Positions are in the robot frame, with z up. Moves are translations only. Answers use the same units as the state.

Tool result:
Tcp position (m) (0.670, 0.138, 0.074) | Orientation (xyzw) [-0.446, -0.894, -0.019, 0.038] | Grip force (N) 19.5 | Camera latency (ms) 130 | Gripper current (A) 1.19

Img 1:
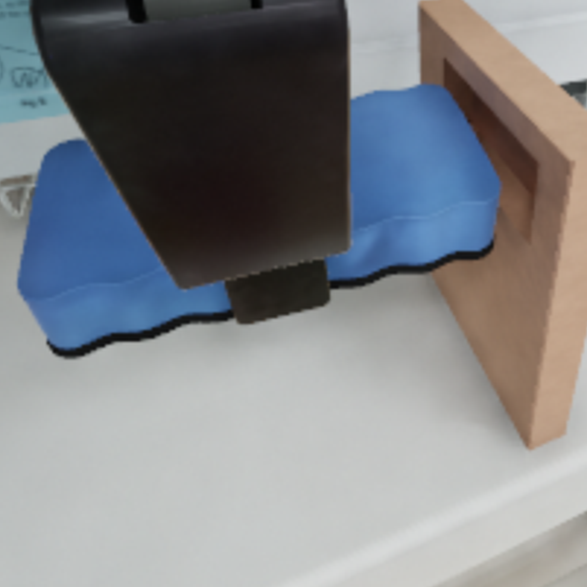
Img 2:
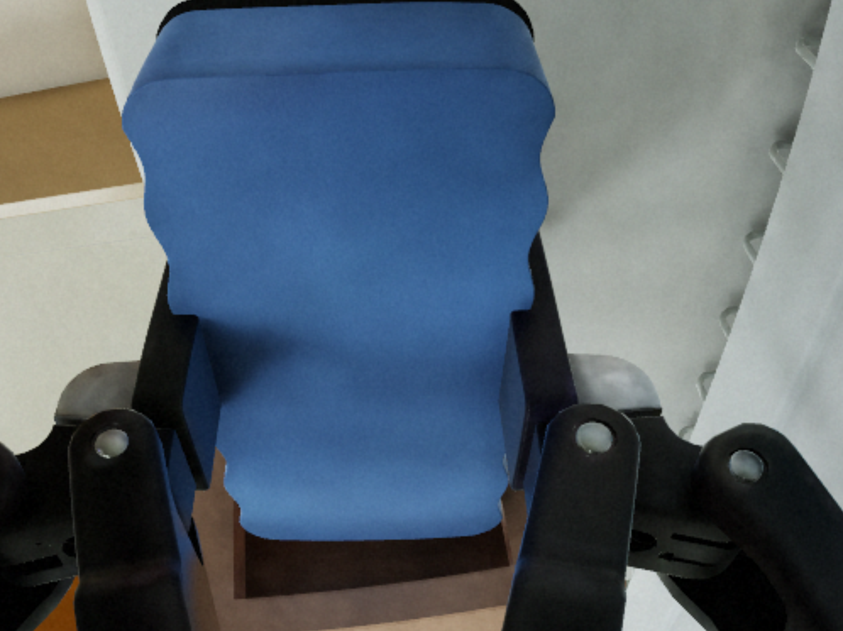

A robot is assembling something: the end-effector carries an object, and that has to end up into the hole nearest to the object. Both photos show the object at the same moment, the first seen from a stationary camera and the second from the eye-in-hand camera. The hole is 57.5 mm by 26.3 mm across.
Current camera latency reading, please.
130 ms
